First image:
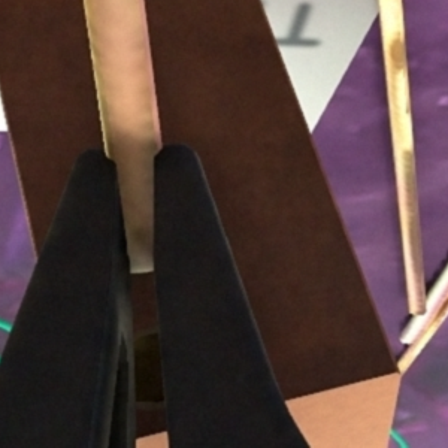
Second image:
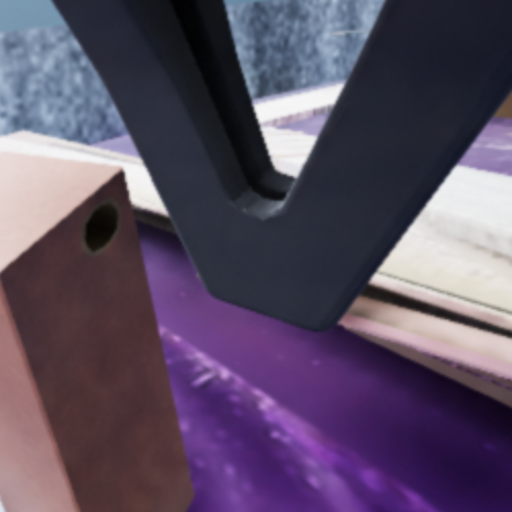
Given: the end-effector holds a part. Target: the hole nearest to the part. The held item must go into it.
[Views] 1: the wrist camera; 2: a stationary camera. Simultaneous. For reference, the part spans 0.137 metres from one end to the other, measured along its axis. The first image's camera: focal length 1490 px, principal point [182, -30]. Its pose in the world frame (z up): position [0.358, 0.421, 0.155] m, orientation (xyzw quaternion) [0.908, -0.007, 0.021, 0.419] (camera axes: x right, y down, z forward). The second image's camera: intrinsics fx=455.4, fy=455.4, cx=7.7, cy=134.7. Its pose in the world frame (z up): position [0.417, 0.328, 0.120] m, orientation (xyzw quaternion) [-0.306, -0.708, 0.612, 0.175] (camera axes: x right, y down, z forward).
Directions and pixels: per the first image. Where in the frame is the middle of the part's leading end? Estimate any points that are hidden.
[148, 259]
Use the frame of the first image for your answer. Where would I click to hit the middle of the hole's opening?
[157, 366]
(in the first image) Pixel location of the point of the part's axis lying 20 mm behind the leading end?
[131, 128]
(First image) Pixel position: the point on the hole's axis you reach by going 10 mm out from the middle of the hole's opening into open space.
[153, 320]
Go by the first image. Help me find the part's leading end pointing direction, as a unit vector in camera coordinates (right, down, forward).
[0.06, 0.68, 0.73]
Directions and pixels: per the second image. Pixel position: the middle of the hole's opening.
[102, 226]
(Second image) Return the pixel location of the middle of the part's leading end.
[204, 265]
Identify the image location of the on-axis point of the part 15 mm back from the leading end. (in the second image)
[326, 302]
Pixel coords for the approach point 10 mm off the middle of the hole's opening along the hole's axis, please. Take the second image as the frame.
[154, 239]
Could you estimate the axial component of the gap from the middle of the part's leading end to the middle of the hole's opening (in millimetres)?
17.9
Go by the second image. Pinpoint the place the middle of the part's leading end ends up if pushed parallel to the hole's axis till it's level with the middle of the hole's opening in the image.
[103, 238]
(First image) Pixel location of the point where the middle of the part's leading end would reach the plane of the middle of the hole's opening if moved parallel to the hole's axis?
[156, 347]
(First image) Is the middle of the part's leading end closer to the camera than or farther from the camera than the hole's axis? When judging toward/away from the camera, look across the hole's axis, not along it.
Farther
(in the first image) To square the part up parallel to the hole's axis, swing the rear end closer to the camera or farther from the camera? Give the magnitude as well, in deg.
3° closer
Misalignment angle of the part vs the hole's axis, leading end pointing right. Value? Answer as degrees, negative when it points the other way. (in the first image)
+2
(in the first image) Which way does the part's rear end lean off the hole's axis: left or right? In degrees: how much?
2° left
